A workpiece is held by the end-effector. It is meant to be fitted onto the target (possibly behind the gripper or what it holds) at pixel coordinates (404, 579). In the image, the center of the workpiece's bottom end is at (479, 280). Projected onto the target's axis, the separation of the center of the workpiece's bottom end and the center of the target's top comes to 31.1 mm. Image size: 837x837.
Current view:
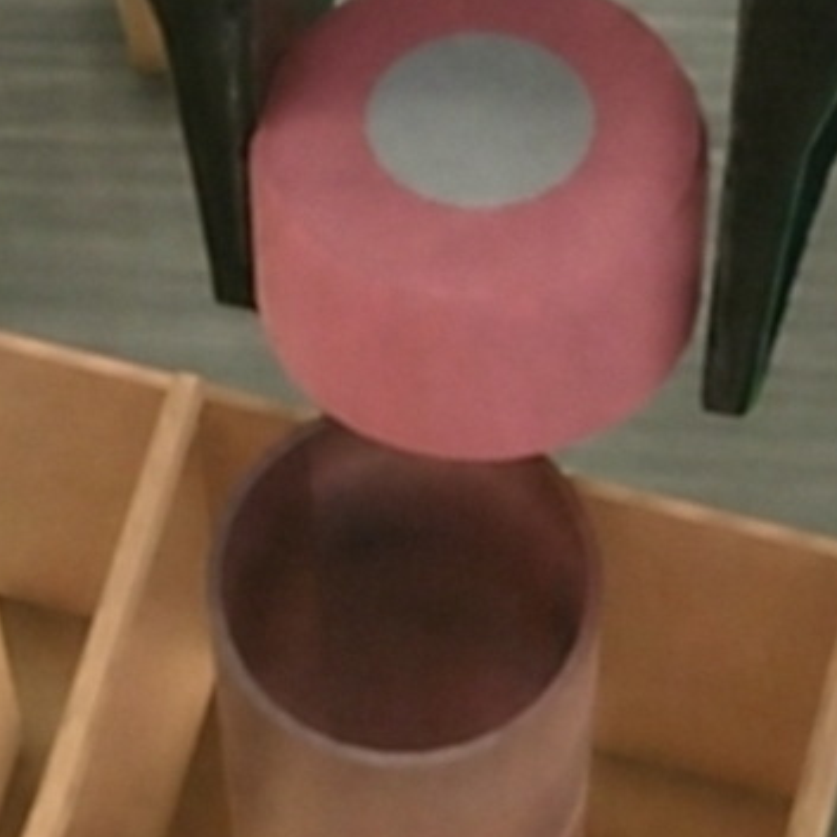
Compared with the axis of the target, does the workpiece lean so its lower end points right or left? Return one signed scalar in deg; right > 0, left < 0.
0
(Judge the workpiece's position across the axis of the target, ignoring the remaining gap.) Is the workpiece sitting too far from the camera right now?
Yes
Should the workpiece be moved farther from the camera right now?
No
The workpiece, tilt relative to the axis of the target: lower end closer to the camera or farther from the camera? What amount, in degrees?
Closer, 13°
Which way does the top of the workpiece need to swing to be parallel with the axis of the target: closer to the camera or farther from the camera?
Closer
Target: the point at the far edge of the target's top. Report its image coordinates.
(405, 396)
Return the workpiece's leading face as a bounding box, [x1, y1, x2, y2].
[258, 110, 701, 459]
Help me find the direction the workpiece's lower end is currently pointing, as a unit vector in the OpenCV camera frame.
[0.04, 0.61, 0.79]
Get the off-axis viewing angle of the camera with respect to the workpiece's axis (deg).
38°
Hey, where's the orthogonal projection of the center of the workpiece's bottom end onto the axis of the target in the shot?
(402, 462)
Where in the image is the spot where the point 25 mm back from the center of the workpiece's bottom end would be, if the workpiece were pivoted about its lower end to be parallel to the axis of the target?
(481, 168)
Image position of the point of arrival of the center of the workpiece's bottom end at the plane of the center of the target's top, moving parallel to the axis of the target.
(476, 405)
